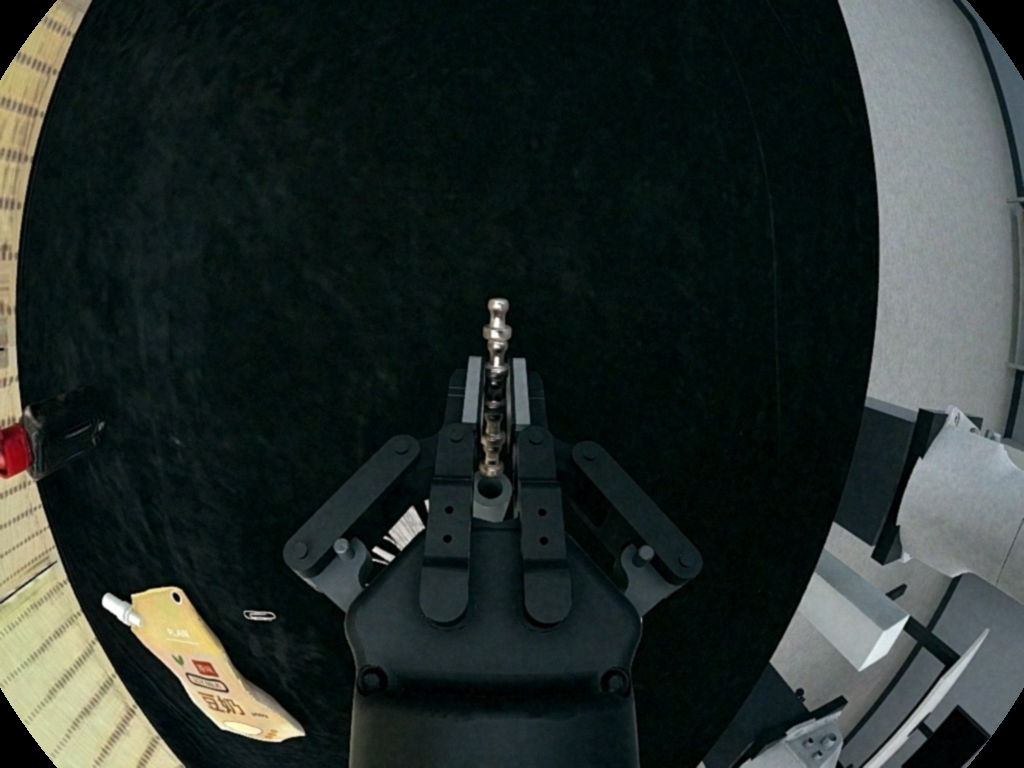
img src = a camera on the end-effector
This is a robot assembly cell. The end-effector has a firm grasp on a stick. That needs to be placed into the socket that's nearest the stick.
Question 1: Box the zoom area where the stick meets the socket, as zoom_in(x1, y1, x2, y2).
zoom_in(430, 400, 570, 540)
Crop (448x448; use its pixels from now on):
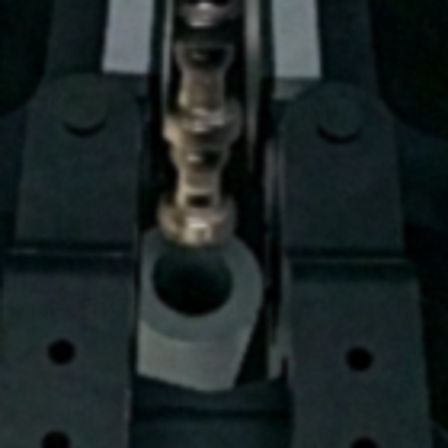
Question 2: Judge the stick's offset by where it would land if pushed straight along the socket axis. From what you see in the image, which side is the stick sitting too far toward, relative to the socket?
The left
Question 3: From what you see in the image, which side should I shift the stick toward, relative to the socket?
The right
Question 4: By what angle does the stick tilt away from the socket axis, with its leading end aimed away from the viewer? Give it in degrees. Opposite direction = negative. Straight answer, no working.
-22.0
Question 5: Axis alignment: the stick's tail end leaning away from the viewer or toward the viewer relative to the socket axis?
Away
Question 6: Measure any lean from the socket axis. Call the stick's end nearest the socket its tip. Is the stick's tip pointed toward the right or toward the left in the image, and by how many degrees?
Toward the right, 9.7°
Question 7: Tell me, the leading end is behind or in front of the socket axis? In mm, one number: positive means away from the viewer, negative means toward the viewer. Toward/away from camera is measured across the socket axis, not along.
5
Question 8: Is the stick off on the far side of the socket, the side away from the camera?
Yes
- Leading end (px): [197, 228]
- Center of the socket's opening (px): [192, 280]
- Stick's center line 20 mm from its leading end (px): [201, 111]
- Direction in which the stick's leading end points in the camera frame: [-0.05, 0.93, 0.37]
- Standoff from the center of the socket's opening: 6 mm
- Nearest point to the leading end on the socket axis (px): [197, 259]
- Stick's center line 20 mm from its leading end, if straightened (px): [215, 151]
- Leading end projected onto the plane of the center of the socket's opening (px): [191, 249]
